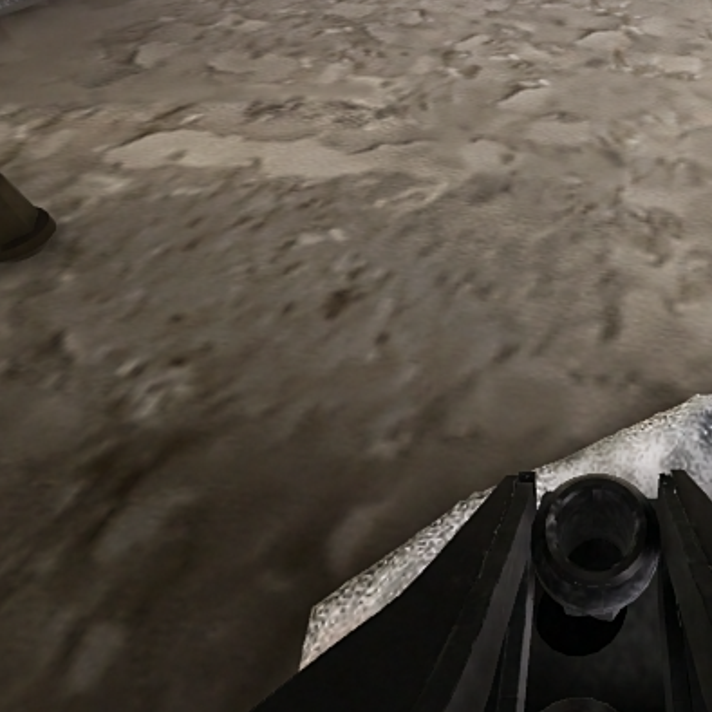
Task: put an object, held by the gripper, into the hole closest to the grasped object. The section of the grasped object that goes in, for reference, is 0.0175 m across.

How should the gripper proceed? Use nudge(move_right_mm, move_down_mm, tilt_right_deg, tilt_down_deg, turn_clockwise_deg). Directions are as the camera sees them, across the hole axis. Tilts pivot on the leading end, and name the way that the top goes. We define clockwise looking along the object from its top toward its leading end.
nudge(-2.8, 4.3, 0, 0, 0)

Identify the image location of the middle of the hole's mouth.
x=579, y=600

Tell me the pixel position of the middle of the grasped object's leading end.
x=595, y=575

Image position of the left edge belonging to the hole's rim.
x=531, y=600

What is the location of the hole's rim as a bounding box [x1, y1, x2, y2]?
[531, 551, 627, 656]

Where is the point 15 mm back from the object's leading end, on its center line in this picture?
x=595, y=552

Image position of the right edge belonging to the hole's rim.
x=627, y=601

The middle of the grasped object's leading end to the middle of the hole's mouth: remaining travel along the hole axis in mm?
Hard to tell from nearly end-on: probably 0 to 7 mm. A side view would settle it.

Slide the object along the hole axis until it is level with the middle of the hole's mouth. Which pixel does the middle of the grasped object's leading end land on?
x=595, y=577

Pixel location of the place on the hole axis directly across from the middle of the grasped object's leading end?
x=579, y=599
